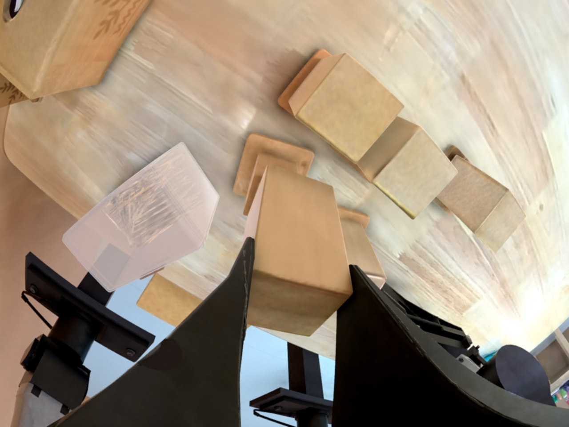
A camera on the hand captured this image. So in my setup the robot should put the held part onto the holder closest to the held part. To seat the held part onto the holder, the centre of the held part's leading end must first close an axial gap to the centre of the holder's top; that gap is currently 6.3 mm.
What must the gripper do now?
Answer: Tilt the held part's back end 3 deg right and 9 deg to the near side, pivoting on its leading end. Twist it 3 deg counterclockwise, as seen from its back end. Shift the held part 11 mm left and 3 mm to the far side. Then slide it straight on.
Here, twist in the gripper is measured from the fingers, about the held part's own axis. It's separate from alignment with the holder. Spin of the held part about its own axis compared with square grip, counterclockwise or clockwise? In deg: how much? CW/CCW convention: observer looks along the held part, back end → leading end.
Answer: clockwise, 2 deg
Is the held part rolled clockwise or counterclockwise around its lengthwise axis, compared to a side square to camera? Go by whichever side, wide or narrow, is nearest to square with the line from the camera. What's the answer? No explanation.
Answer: clockwise
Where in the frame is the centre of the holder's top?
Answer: (271, 201)
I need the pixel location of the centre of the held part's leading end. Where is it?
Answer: (288, 201)
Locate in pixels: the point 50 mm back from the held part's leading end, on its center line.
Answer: (287, 261)
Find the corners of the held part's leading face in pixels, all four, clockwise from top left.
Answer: (267, 162), (333, 185), (306, 234), (247, 216)
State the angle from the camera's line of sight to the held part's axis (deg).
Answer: 36 deg
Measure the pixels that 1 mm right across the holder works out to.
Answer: 1.5
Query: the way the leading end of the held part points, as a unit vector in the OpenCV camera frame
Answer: [0.03, -0.62, 0.79]
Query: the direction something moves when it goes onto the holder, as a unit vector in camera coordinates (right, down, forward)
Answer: [-0.03, -0.49, 0.87]
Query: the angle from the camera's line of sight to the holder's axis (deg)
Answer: 27 deg
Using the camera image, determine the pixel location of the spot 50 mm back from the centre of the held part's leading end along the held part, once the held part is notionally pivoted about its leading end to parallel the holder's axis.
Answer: (292, 249)
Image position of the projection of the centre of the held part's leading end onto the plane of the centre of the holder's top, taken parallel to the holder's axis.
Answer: (288, 197)
